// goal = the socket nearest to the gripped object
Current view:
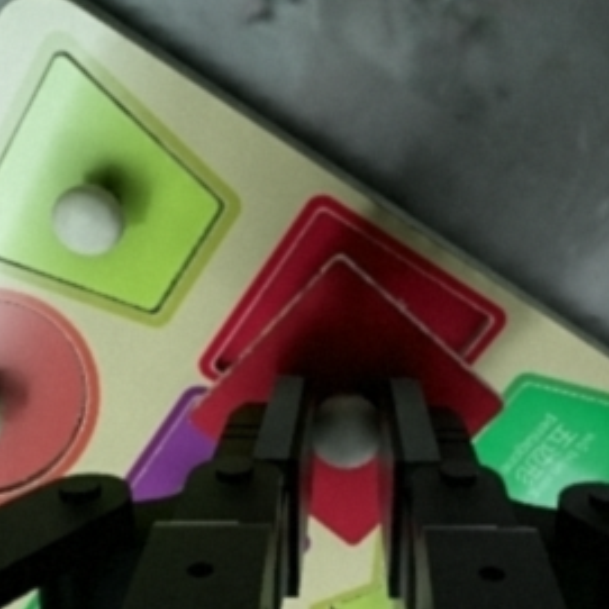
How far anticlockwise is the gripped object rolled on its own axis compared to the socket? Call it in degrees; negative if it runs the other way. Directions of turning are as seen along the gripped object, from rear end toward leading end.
-8.5
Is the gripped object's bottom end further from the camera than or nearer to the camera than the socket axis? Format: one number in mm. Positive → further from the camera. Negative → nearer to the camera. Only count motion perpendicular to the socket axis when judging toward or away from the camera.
0.3
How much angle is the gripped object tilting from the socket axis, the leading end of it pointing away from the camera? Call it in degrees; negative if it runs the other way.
6.4
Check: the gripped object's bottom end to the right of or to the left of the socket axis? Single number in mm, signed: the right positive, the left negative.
-0.6
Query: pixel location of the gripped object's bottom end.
(346, 404)
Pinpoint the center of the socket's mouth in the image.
(351, 343)
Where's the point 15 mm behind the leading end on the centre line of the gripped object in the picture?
(346, 442)
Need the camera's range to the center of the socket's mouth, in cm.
18.4 cm
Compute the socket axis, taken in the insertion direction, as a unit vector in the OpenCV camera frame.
[-0.02, -0.46, 0.89]
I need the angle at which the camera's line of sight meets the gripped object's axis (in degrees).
25.4 degrees
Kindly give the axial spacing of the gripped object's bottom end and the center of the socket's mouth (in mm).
24.1 mm
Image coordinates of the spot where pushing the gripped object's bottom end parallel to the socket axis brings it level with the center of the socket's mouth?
(348, 344)
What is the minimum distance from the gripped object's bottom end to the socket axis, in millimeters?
0.7 mm
